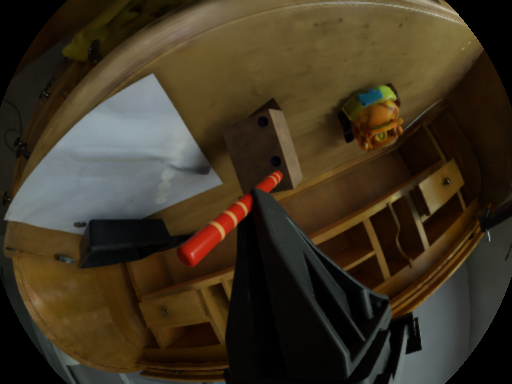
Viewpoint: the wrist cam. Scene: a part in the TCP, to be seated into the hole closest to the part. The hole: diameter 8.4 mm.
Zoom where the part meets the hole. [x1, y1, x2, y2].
[220, 120, 320, 220]
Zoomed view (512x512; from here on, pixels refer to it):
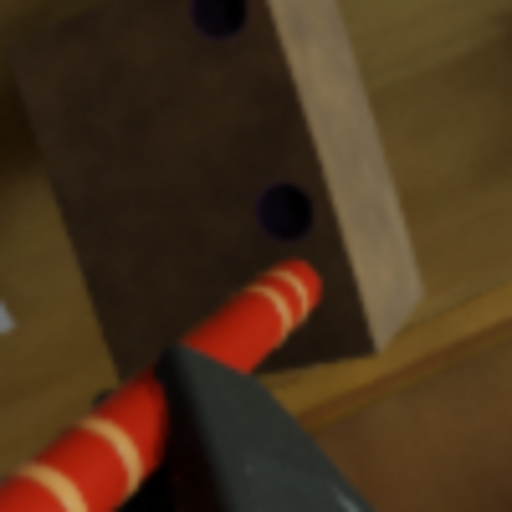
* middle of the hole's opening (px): (284, 212)
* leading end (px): (296, 284)
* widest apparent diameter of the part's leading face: 57 px
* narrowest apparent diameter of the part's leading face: 51 px
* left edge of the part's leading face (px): (269, 280)
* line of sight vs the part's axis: 24°
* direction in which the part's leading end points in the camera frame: [0.41, -0.35, 0.84]
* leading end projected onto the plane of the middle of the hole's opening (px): (340, 247)

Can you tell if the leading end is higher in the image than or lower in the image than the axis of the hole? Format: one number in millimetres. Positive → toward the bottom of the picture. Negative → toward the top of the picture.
4.2

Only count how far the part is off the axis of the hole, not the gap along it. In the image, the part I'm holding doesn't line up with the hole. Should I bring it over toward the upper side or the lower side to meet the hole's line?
upper

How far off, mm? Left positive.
-8.7 mm
